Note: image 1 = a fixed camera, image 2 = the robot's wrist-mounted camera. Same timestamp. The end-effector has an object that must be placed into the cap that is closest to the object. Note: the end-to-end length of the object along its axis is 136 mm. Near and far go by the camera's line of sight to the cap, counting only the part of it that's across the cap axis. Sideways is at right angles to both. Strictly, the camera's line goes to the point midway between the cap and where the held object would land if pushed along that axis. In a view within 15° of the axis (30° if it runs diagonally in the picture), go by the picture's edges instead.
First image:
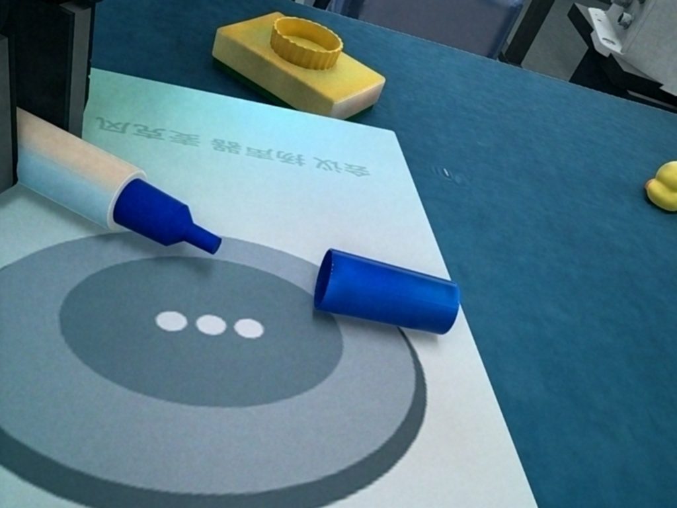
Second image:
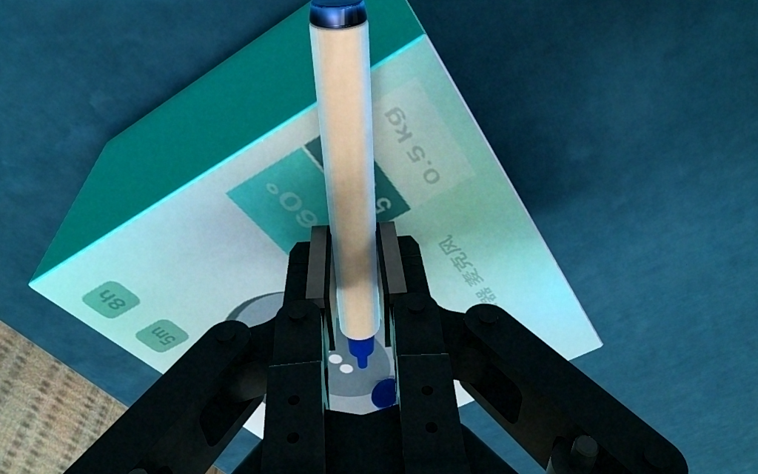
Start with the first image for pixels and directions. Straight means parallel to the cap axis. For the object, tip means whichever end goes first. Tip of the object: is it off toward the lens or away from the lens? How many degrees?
Toward the lens, 18°

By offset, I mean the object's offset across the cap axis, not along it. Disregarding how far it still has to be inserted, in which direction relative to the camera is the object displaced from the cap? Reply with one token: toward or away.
toward

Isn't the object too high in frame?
Yes

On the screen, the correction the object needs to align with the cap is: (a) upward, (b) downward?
(b) downward

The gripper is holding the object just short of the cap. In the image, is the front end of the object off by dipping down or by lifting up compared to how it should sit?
down

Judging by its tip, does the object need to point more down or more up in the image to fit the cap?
up

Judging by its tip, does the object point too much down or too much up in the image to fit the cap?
down
